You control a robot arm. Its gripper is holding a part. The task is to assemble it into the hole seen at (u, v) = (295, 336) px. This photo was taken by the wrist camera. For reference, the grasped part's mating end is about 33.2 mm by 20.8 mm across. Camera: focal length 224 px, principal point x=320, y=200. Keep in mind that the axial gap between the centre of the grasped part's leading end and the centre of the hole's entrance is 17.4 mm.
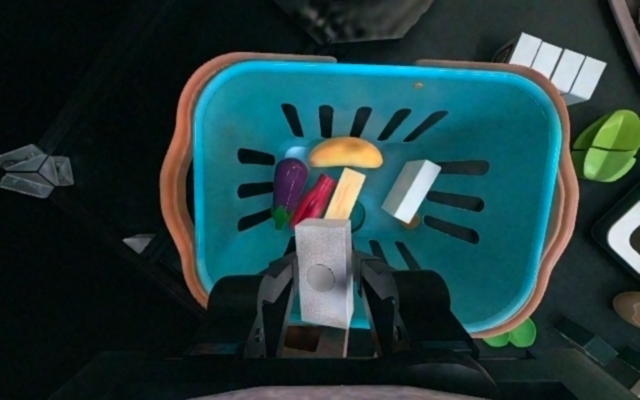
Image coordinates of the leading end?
x=328, y=315
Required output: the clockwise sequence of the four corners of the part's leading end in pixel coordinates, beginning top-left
x=311, y=303, x=353, y=310, x=348, y=330, x=300, y=321
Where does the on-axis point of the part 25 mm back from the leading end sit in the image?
x=326, y=282
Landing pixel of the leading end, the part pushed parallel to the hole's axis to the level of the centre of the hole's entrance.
x=327, y=338
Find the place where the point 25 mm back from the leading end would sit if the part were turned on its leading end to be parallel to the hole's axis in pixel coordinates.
x=329, y=282
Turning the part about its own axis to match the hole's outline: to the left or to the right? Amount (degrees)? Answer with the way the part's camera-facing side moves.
7° right
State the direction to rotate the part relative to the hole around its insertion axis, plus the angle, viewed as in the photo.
counterclockwise, 7°
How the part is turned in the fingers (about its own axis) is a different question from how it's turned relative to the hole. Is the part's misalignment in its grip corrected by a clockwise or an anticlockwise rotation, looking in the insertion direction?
Anticlockwise
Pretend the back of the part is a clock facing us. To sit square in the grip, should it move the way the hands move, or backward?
It should move backward, 17°.
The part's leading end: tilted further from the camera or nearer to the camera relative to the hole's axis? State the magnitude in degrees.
1° further
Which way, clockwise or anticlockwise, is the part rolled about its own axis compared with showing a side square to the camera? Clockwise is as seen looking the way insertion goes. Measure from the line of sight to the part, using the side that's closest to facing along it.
Clockwise
